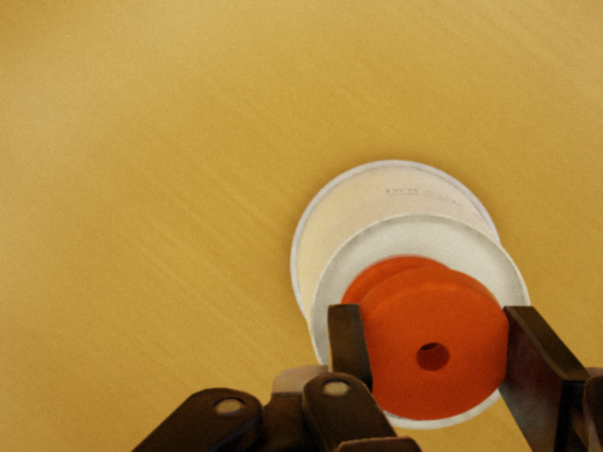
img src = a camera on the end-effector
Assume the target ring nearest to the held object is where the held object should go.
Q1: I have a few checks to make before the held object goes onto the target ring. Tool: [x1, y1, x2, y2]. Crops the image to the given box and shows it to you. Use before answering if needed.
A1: [230, 142, 540, 452]
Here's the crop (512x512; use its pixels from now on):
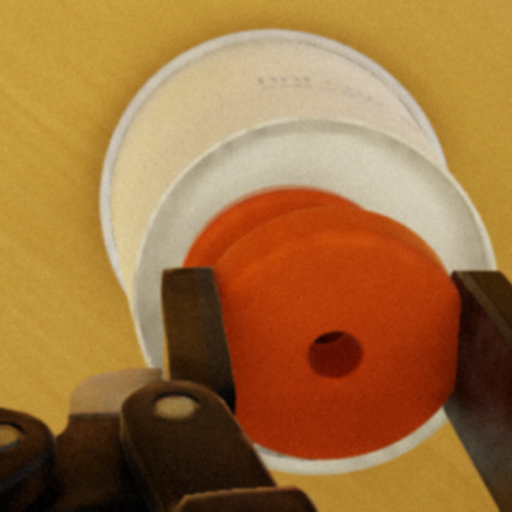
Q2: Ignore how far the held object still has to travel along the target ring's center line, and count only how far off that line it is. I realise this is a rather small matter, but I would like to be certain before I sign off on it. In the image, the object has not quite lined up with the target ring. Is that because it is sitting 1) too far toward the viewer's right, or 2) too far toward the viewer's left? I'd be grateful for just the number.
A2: 1
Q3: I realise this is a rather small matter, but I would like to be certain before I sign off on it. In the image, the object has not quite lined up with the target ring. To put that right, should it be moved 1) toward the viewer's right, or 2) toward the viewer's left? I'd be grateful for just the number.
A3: 2
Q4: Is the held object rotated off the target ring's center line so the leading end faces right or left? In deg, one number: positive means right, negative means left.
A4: -5
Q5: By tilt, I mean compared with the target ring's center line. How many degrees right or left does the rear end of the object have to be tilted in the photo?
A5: 5° left.
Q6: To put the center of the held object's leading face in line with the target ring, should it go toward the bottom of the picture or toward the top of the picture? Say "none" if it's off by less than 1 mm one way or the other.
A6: Down
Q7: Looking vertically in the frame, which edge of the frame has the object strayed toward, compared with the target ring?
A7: The top edge
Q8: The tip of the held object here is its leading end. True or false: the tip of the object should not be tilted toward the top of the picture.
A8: True
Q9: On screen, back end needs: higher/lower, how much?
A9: Higher, 19°
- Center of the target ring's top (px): (296,310)
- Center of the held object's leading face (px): (322,317)
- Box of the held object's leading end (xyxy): [194, 202, 451, 422]
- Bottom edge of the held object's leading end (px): (313,422)
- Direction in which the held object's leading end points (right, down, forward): [-0.01, -0.40, 0.92]
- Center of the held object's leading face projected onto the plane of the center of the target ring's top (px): (315,299)
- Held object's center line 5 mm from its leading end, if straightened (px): (326,325)
